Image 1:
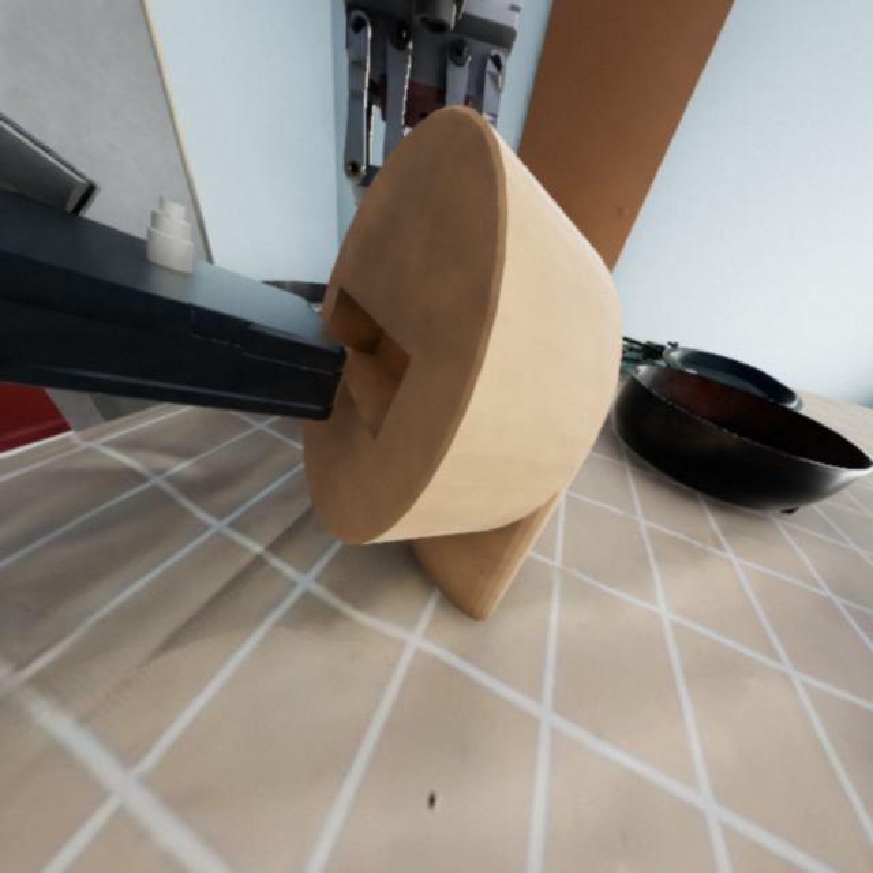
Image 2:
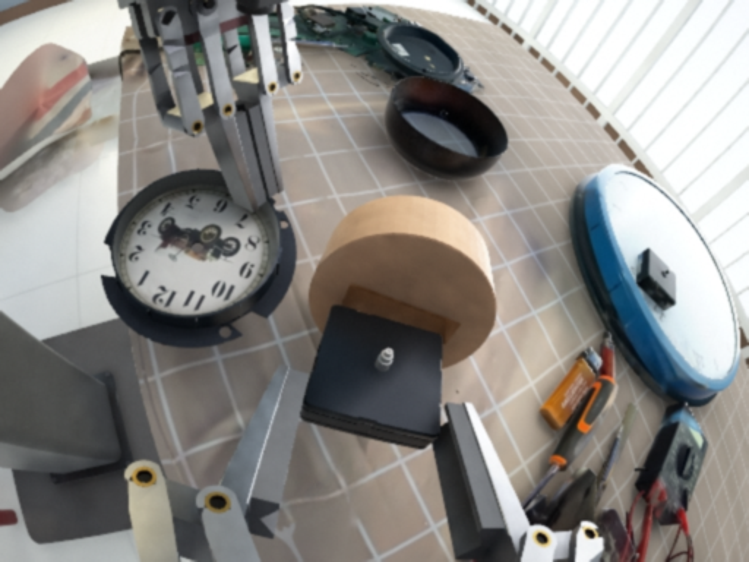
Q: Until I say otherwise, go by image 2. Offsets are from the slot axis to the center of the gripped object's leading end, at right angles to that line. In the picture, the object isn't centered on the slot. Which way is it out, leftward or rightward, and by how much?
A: Leftward, 6.9 mm
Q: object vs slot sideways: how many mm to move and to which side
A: 6.9 mm, right
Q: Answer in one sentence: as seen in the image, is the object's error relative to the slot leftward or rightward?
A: Its error is leftward.
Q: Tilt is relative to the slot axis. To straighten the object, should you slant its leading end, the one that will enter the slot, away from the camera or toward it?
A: away
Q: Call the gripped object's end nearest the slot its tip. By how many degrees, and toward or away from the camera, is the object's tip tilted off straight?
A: 1.8 degrees, toward the camera.
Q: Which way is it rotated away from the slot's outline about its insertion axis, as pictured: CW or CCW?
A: CCW
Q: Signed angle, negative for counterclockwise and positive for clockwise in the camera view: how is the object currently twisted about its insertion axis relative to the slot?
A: -4.2°
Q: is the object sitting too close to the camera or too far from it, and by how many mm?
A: too far from the camera, 3.2 mm
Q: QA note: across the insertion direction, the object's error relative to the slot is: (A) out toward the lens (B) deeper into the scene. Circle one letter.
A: B
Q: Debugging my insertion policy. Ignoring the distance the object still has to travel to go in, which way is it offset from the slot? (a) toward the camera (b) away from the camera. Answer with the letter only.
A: b
